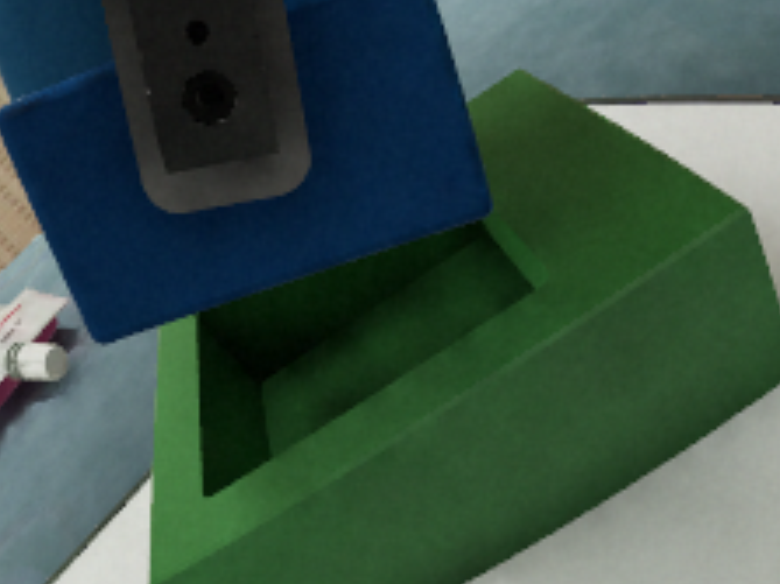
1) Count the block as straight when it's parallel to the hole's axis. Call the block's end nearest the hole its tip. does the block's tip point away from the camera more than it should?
no
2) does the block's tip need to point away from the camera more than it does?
yes
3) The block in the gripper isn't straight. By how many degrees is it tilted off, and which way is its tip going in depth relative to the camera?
5°, tip toward the camera
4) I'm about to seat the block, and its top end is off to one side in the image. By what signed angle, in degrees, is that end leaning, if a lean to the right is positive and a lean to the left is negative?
18°
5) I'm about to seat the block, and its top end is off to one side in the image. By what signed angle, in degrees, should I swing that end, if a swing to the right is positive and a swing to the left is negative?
-18°
